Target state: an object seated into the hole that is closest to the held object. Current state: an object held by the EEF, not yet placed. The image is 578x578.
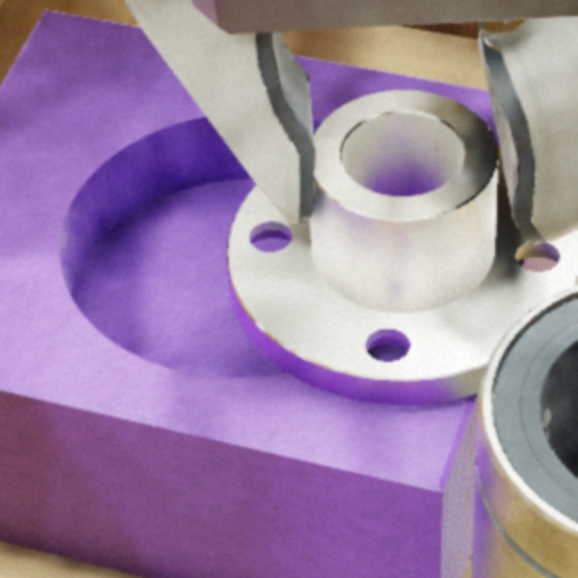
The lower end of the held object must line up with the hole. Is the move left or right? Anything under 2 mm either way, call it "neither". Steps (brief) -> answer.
Lower end at (403, 273), hole at (243, 238)
Gap along the axis ≈ 1.2 mm
Pushed straight in, it lands at (403, 278)
Its miss has a component of 158.7 px right
Scale that way ≈ 6.29 px/mm
Offset = 158.7 / 6.29 = 25.2 mm
So: left
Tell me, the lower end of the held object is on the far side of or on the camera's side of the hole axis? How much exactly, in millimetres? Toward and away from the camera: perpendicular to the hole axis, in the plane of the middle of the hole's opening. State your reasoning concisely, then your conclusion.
Lower end at (403, 273), hole at (243, 238)
Gap along the axis ≈ 1.2 mm
Pushed straight in, it lands at (403, 278)
Its miss has a component of 44.9 px towards the camera
Scale that way ≈ 4.51 px/mm
Offset = 44.9 / 4.51 = 10.0 mm
So: 10.0 mm to the camera's side
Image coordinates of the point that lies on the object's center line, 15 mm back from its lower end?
(402, 205)
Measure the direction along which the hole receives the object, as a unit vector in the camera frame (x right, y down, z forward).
[0.08, 0.68, 0.73]
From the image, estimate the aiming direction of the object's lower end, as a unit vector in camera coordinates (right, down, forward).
[0.09, 0.68, 0.73]
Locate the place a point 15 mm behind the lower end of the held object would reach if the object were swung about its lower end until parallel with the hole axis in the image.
(403, 205)
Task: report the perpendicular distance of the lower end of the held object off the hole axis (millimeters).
27.1
